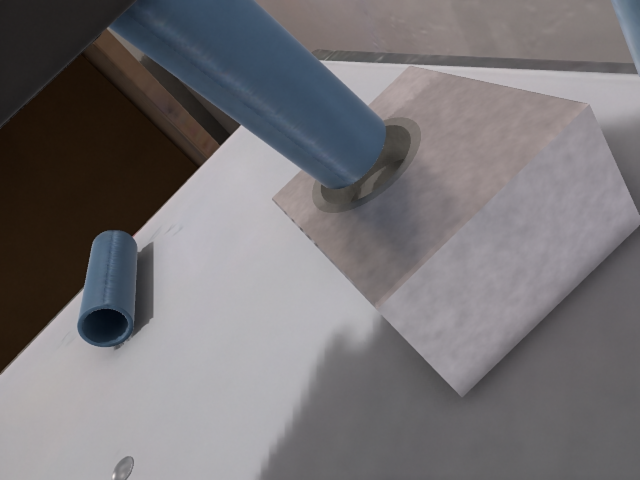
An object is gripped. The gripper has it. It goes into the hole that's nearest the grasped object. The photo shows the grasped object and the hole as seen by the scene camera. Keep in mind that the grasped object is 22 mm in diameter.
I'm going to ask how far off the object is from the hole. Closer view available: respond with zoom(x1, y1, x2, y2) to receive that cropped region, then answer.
zoom(100, 0, 460, 360)
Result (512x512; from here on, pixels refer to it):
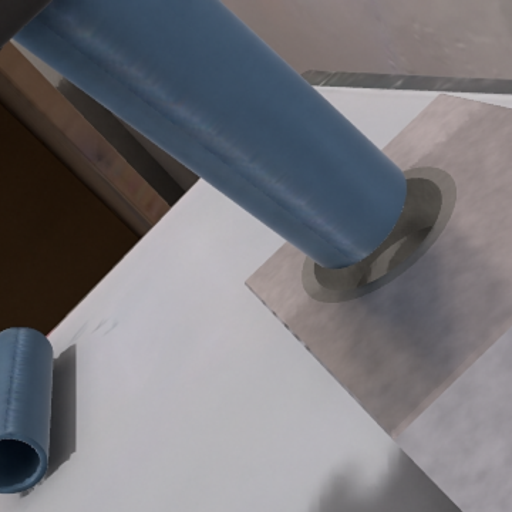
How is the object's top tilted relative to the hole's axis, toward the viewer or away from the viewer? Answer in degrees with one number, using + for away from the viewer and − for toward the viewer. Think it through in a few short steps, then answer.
If it were straight, the object would be seen about 63° from end-on
It's seen about 55° from end-on
Its top leans 63 - 55 = 8° toward the viewer, so its leading end points away from the viewer
=> -8
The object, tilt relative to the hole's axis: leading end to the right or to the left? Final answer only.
right
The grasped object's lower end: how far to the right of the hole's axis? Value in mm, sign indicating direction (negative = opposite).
-0.6
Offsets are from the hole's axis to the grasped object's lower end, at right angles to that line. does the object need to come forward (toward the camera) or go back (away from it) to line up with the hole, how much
back, 0.8 mm
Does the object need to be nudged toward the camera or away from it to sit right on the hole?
Away from it
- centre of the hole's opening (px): (375, 232)
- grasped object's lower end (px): (357, 215)
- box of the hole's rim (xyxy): [313, 178, 441, 290]
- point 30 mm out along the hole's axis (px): (274, 105)
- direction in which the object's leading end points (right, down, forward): [0.67, 0.43, 0.61]
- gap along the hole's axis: 5.4 mm
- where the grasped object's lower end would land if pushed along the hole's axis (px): (374, 236)
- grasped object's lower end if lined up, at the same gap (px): (358, 211)
